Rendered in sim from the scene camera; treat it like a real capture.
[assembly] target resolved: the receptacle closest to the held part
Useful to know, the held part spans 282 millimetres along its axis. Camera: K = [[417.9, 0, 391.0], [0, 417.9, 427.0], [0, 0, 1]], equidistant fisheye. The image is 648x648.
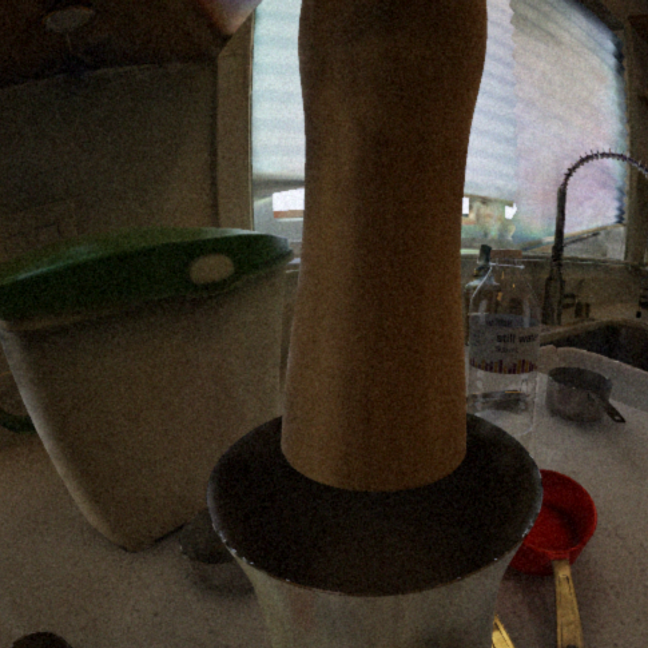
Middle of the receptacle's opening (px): (373, 467)
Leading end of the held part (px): (373, 446)
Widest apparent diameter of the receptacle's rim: 329 px
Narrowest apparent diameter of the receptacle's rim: 192 px
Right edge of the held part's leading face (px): (462, 447)
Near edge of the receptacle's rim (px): (378, 596)
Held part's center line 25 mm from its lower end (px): (376, 340)
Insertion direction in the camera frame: [0.00, 0.89, 0.46]

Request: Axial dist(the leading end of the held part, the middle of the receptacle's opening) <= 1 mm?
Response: No
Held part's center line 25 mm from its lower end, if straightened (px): (371, 341)
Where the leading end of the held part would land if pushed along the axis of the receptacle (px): (374, 467)

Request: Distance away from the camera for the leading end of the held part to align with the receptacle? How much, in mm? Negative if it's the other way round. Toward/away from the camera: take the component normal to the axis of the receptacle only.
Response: -0.2

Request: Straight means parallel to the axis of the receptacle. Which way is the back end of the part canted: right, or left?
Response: It's canted right.

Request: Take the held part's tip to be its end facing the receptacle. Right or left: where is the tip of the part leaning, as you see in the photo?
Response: left

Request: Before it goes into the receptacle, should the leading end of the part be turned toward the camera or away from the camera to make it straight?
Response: away
